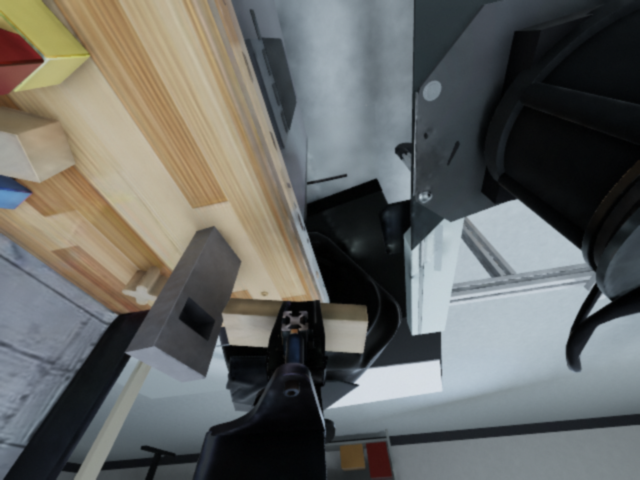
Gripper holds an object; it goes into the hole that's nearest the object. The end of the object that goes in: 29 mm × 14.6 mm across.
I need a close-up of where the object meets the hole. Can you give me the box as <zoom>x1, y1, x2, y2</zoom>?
<zoom>120, 120, 440, 440</zoom>
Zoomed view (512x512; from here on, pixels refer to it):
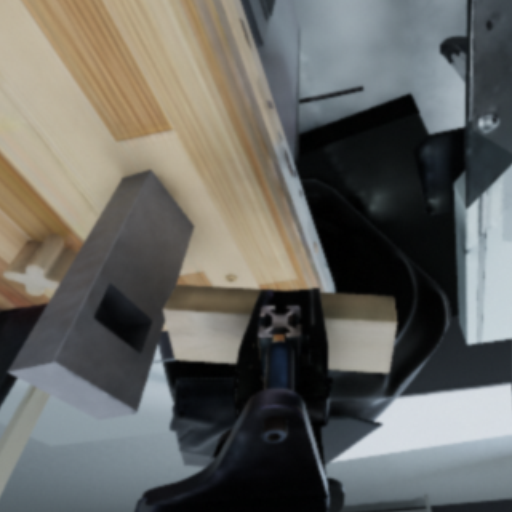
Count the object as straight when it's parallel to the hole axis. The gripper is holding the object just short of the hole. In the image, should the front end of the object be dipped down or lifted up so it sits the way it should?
down
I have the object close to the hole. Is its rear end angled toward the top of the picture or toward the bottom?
Bottom
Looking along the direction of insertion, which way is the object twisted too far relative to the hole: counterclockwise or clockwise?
clockwise
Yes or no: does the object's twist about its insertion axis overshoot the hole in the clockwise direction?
Yes
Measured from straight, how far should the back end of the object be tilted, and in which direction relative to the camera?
10°, toward the camera
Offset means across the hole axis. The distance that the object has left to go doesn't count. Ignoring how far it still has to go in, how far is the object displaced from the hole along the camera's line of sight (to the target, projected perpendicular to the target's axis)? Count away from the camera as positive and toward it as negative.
+2.2 mm
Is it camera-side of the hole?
No.
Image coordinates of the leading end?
(175, 322)
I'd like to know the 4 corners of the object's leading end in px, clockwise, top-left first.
(176, 283), (187, 333), (173, 360), (160, 309)
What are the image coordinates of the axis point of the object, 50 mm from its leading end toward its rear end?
(294, 331)
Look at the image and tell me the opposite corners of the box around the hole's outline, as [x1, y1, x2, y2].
[93, 282, 152, 354]
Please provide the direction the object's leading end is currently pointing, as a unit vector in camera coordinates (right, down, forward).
[-1.00, -0.05, 0.07]
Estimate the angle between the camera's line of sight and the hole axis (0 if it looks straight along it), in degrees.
51°
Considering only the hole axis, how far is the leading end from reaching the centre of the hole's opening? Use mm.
21.3 mm
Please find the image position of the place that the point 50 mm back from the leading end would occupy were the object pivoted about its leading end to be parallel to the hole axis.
(288, 298)
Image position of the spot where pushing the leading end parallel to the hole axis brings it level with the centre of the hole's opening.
(130, 331)
